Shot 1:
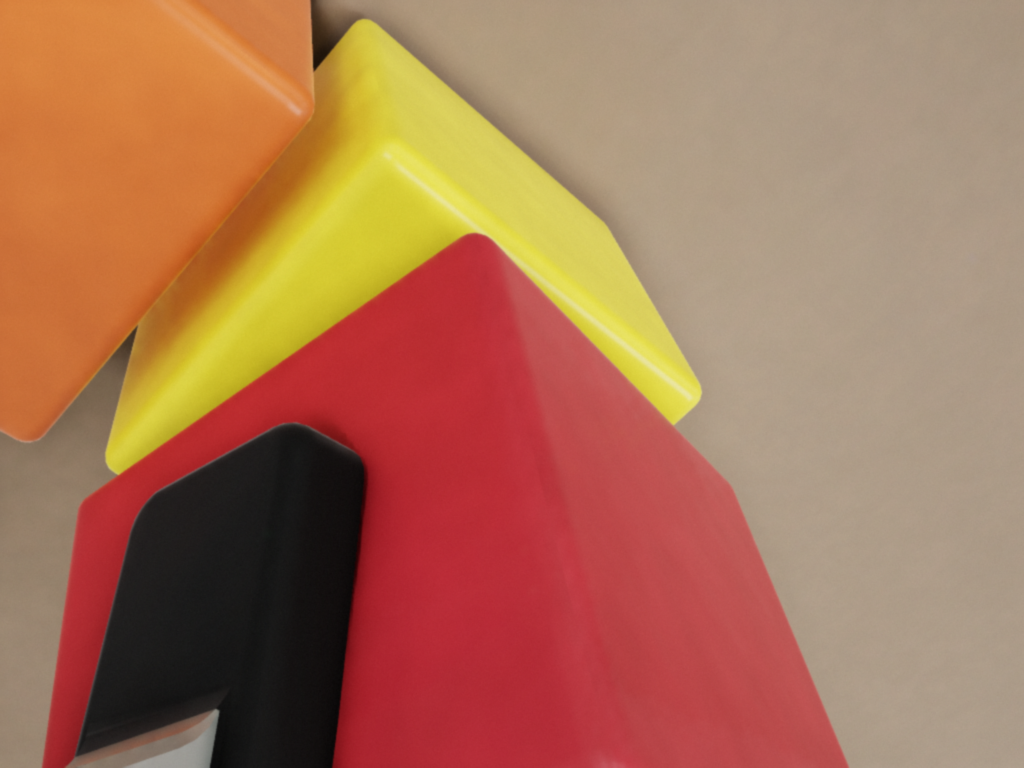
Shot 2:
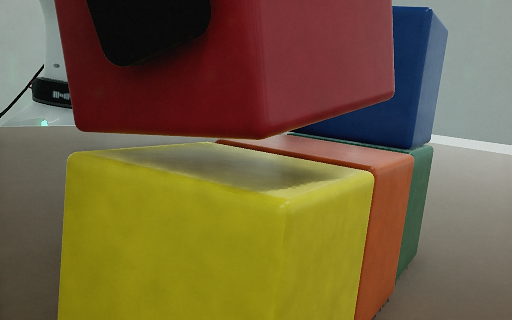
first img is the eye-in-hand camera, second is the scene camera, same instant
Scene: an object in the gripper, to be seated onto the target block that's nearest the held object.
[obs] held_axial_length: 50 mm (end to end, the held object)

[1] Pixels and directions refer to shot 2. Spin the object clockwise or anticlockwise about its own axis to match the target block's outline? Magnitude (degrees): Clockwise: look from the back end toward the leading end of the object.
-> Anticlockwise, 9.1°
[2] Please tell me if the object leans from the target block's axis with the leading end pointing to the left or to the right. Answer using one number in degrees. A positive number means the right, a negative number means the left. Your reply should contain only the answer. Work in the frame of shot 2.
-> 11.7
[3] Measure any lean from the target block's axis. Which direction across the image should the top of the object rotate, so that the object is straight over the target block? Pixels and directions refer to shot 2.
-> Right
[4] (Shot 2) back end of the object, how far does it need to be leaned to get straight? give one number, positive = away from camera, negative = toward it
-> +3.5°
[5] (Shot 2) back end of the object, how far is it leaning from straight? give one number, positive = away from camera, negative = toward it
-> -3.5°
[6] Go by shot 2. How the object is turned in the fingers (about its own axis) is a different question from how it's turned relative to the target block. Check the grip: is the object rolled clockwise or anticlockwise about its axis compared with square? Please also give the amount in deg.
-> Clockwise, 6.3°
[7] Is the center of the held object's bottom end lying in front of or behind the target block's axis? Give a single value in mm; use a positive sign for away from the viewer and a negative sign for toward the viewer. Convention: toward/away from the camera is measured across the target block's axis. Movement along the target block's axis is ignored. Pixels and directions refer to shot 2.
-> -0.3
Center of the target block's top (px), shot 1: (415, 434)
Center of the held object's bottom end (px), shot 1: (427, 488)
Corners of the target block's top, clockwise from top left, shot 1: (388, 135), (712, 399), (435, 650), (95, 471)
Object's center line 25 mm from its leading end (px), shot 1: (460, 703)
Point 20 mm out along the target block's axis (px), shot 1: (434, 551)
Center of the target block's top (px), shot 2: (234, 162)
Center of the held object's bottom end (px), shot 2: (240, 115)
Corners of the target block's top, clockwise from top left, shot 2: (63, 150), (205, 140), (377, 171), (289, 202)
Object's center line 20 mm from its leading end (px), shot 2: (231, 19)
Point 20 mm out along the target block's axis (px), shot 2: (244, 69)
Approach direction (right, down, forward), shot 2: [-0.11, 0.98, 0.15]
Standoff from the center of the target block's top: 10.1 mm
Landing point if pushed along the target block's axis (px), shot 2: (235, 162)
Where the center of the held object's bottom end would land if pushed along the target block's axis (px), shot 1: (418, 433)
